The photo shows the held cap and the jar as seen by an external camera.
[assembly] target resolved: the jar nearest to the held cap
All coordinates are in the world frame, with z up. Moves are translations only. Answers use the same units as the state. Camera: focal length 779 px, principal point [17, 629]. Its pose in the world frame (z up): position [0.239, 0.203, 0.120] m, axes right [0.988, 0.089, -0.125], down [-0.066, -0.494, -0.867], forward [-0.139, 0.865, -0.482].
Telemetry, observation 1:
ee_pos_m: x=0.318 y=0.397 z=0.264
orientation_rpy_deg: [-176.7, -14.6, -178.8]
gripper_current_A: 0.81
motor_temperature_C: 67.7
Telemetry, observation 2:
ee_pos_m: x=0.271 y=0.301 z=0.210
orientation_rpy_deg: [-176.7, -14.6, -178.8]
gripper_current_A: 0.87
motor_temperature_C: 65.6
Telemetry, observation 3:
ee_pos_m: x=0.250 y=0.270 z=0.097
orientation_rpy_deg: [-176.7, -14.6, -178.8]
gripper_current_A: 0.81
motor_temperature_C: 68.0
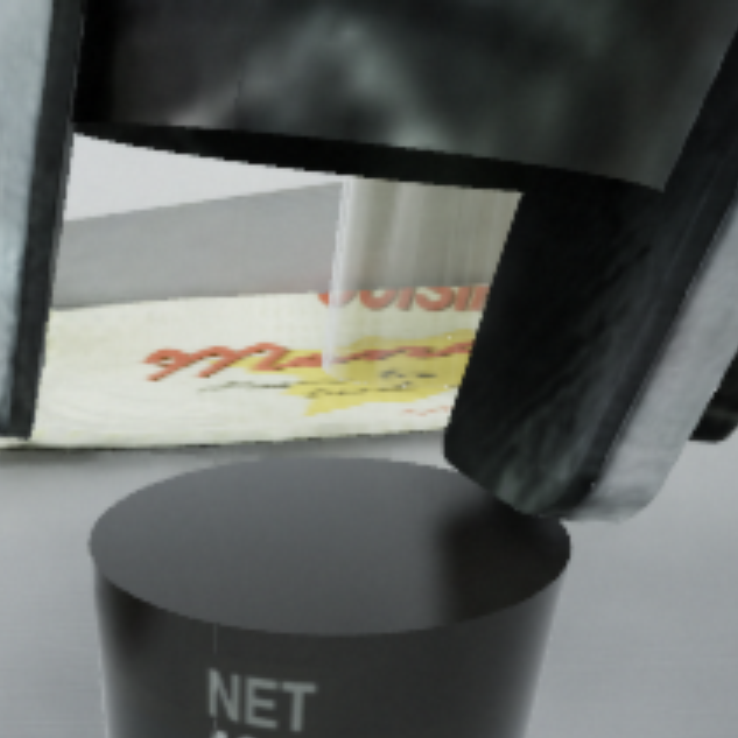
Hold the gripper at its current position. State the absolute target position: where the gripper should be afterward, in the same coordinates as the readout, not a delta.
x=0.250 y=0.270 z=0.097

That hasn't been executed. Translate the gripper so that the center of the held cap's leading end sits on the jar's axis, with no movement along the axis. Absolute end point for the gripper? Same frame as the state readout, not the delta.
x=0.250 y=0.271 z=0.097
